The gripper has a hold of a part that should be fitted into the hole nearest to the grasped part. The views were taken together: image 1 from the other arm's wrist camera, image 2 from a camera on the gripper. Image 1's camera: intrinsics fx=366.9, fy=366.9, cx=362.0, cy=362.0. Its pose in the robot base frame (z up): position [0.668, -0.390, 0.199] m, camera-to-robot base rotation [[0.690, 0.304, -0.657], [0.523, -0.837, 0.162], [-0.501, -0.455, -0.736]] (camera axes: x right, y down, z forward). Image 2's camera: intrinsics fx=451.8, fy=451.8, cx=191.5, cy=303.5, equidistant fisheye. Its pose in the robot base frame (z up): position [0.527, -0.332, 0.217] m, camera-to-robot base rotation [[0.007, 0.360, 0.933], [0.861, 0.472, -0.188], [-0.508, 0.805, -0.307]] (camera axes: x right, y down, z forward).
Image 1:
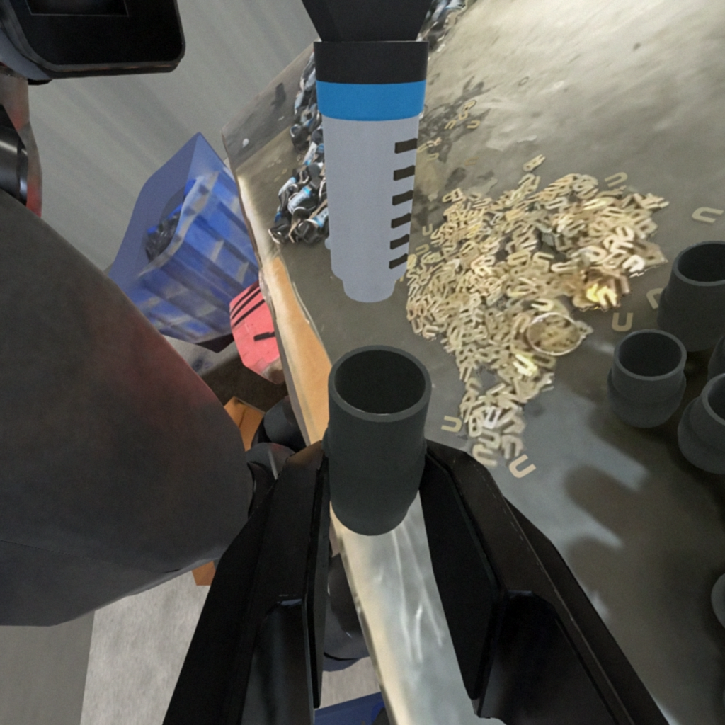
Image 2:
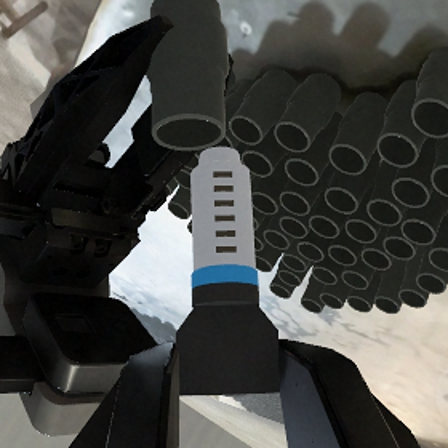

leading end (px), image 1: (368, 289)
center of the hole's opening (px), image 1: (380, 377)
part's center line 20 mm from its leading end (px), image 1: (369, 184)
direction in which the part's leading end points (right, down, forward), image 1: [0.00, 0.75, 0.67]
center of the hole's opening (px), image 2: (188, 135)
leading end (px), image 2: (219, 156)
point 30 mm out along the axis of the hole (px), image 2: (191, 235)
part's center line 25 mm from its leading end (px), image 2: (223, 251)
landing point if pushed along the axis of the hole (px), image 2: (217, 114)
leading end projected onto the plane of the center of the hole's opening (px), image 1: (367, 337)
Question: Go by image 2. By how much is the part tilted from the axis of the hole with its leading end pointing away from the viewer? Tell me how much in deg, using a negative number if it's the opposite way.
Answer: 1
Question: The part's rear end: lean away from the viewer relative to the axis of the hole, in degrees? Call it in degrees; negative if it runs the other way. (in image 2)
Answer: -1
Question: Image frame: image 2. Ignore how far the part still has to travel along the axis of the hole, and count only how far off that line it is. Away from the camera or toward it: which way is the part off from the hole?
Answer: toward
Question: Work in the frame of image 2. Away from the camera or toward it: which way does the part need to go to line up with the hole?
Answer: away
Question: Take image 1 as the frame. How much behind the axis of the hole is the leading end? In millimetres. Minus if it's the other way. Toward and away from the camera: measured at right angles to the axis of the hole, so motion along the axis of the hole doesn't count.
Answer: 12.8
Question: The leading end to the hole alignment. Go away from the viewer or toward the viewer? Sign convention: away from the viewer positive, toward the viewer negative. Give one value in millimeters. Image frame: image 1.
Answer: -12.8
